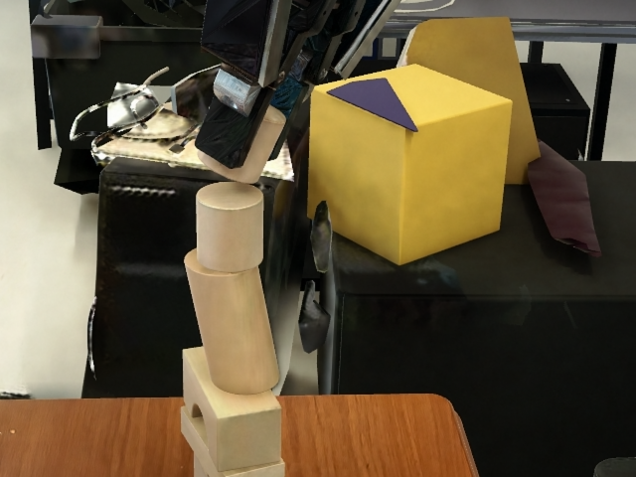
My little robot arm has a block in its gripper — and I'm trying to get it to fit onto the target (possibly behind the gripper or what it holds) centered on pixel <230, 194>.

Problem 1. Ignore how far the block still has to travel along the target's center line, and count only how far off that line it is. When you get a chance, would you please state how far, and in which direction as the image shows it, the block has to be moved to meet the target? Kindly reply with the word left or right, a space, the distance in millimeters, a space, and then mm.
right 1.3 mm

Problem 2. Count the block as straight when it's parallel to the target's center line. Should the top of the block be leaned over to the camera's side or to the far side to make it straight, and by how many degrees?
To the camera's side, 2 degrees.

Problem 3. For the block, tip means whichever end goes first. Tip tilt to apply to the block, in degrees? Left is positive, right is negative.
-24°

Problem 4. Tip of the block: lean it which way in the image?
Right

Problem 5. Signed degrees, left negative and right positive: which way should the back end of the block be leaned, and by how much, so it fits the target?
-24°

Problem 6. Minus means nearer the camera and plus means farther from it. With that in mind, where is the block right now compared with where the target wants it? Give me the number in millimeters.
+11.1 mm

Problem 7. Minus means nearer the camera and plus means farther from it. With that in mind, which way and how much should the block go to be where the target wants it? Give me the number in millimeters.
-11.1 mm

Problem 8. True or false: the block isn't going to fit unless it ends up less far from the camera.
True
